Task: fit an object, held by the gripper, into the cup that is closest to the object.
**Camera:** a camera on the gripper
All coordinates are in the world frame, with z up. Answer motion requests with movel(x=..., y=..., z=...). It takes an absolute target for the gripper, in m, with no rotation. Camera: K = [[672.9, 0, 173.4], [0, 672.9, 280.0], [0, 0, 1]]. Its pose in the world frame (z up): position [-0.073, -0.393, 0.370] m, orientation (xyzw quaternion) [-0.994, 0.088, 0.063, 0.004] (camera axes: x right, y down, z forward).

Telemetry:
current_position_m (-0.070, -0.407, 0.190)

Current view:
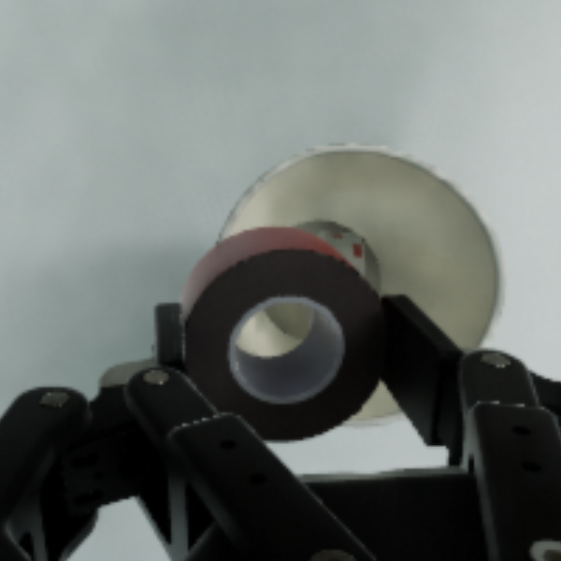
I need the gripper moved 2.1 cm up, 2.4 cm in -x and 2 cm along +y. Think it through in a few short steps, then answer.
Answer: Now at (-0.070, -0.407, 0.190)
Move by (-0.024, 0.020, 0.021)
x: -0.070 - 0.024 = -0.094
y: -0.407 + 0.020 = -0.387
z: 0.190 + 0.021 = 0.211
So: movel(x=-0.094, y=-0.387, z=0.211)
